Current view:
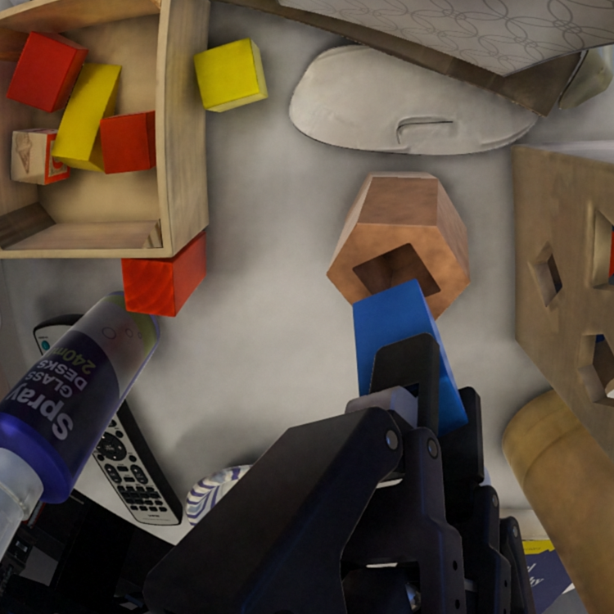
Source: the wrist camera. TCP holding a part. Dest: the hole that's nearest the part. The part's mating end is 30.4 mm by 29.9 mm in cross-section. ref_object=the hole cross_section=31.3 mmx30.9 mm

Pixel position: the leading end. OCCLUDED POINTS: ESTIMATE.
(395, 315)
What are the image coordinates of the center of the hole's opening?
(396, 279)
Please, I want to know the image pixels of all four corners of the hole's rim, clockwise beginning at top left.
(350, 267), (409, 242), (442, 291), (385, 312)
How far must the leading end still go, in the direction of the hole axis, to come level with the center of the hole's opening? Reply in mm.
15.7 mm
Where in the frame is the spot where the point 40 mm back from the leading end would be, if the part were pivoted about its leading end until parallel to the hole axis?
(385, 387)
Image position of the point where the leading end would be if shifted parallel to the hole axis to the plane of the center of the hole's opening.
(398, 292)
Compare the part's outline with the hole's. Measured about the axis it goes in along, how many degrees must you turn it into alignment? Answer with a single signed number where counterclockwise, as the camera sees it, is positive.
+10 degrees
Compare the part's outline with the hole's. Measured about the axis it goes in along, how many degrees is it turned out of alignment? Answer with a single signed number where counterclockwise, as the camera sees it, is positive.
-10 degrees
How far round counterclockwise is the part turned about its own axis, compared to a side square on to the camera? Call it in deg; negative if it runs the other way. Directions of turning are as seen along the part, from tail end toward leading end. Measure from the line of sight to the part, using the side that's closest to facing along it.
12
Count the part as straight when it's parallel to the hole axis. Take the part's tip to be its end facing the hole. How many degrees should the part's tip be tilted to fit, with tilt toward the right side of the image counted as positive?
11°
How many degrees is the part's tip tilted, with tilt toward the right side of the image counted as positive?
-11°
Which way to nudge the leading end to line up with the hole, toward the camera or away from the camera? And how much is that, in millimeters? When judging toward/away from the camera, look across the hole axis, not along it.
toward, 7.4 mm
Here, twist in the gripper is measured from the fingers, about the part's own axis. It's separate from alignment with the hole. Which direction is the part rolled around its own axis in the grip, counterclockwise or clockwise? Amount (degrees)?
clockwise, 10°
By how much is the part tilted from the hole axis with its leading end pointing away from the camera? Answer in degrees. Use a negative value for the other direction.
9
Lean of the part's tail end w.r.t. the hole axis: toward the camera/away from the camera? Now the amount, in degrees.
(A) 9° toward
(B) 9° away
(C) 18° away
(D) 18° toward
A
